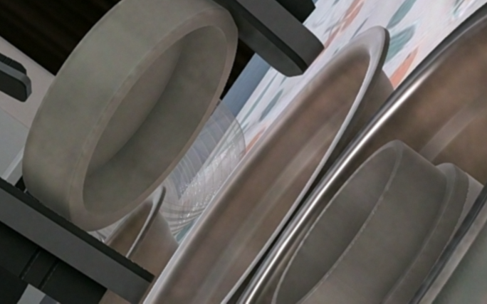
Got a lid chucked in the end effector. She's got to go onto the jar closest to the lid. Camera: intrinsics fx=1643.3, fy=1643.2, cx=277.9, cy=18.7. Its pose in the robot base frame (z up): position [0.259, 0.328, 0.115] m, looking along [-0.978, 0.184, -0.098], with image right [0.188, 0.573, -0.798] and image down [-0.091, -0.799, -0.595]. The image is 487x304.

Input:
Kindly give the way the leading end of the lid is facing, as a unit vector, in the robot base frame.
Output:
[0.41, -0.02, -0.91]
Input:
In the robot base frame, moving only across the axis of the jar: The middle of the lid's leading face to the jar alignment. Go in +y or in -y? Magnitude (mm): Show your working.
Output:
Move down in the image ≈ -3.8 mm, along [-0.10, -1.00, 0.00]
Move away from the camera ≈ 1.2 mm, along [-1.00, 0.10, 0.00]
y: -3.8 × -1.0 + 1.2 × 0.1 = 3.9 mm
Final answer: +y, 3.9 mm
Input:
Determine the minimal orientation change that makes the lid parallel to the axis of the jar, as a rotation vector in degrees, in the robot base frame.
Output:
[1, 24, 0]
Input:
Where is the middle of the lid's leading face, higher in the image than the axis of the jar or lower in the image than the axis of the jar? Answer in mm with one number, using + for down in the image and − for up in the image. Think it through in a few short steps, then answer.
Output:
Leading end at (157, 121), jar at (335, 227)
Gap along the axis ≈ 40.6 mm
Pushed straight on, it lands at (324, 244)
Its miss has a component of 19.6 px down in the image
Scale that way ≈ 5.12 px/mm
Offset = 19.6 / 5.12 = 3.8 mm
Final answer: 3.8
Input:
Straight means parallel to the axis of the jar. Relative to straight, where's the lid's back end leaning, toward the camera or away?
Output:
It's leaning away from the camera.
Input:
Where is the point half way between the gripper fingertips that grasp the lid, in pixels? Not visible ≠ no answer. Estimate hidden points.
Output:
(211, 163)
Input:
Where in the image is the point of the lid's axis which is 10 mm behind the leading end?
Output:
(117, 94)
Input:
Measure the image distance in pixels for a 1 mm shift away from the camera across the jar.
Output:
1.0
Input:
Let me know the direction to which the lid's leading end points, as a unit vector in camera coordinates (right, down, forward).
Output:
[0.79, 0.52, -0.32]
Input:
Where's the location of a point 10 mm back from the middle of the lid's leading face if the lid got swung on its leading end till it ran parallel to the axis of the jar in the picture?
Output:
(115, 91)
